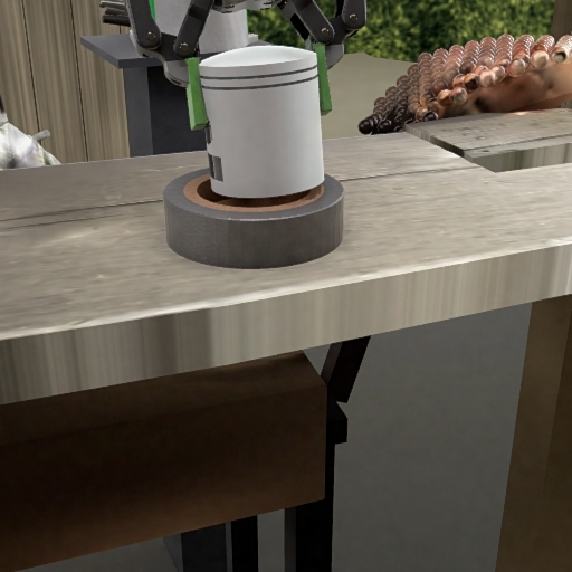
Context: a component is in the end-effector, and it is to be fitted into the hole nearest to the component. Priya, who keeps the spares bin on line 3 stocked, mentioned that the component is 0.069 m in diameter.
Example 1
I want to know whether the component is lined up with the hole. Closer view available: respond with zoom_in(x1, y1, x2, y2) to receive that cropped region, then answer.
zoom_in(150, 0, 430, 280)
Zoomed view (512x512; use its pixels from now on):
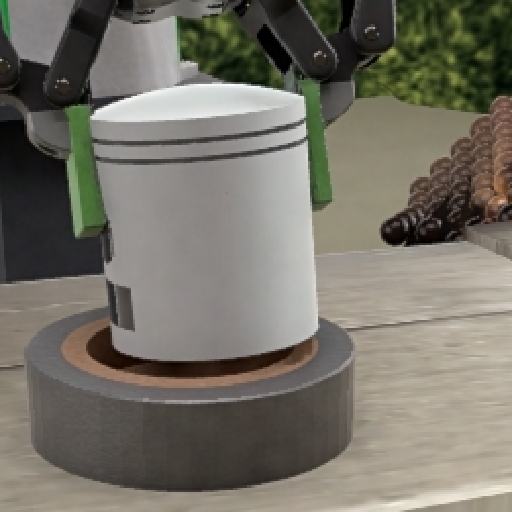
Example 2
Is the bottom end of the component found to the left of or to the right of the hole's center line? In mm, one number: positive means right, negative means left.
+9
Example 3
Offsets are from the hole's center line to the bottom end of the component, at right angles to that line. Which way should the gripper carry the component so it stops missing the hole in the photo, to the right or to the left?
It should carry it to the left.
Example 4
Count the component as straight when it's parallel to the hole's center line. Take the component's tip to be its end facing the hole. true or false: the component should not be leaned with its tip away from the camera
false
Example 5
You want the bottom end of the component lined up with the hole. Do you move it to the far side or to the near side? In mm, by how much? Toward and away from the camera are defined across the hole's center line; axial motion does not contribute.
Near side, 1 mm
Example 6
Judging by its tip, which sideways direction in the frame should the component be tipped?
Left
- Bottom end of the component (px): (215, 332)
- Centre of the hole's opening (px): (190, 344)
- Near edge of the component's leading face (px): (216, 359)
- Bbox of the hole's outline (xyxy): [85, 313, 294, 378]
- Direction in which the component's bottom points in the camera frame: [0.08, 0.93, 0.36]
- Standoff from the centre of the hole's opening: 3 mm
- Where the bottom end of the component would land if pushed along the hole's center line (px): (215, 342)
